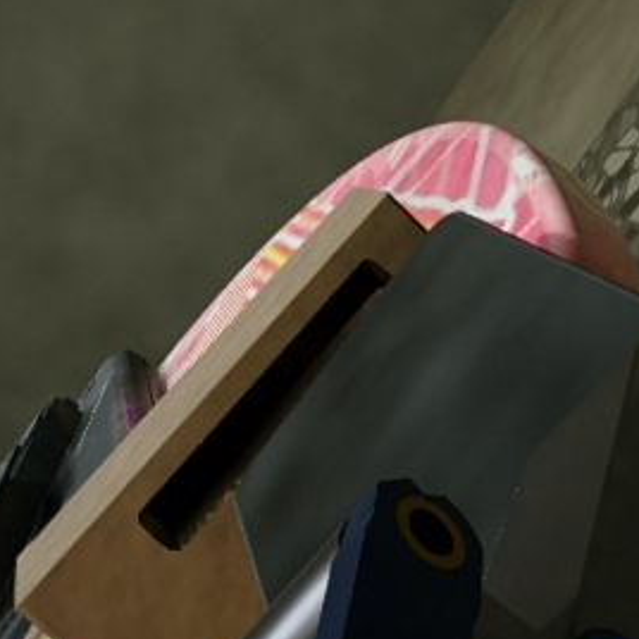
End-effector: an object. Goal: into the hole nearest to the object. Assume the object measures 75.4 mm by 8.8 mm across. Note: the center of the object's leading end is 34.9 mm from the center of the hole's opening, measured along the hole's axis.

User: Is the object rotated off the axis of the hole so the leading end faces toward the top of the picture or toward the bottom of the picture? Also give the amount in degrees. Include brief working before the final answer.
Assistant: Leading end at (354, 355)
50 mm back along its center line: (405, 417)
If it were straight, that would be at (417, 399)
The difference has a component of 18.4 px toward the bottom of the picture
At about 5.82 px/mm, that's 18.4 / 5.82 = 3.2 mm
Its back end leans asin(3.2 / 50) = 4° that way, so its leading end points toward the top of the picture
Answer: up, 4°
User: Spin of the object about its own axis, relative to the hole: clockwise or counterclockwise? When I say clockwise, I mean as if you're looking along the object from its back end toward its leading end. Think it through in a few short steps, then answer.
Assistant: Across its leading end, its midline runs from (254, 486) to (450, 229)
Matched to the hole, that would run from (243, 477) to (461, 238)
So it's rolled about 5° counterclockwise
Answer: counterclockwise
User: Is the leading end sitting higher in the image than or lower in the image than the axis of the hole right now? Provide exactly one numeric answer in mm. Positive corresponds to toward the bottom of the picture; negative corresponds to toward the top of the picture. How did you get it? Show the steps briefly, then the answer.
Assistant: Leading end at (354, 355), hole at (274, 401)
Gap along the axis ≈ 34.9 mm
Pushed straight in, it lands at (321, 333)
Its miss has a component of 66.6 px toward the top of the picture
Scale that way ≈ 4.35 px/mm
Offset = 66.6 / 4.35 = 15.3 mm
Answer: -15.3
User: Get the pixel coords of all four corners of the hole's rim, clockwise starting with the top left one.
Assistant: (368, 253), (408, 290), (175, 557), (132, 519)
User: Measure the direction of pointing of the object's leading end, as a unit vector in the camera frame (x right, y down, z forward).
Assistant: [-0.21, 0.02, 0.98]
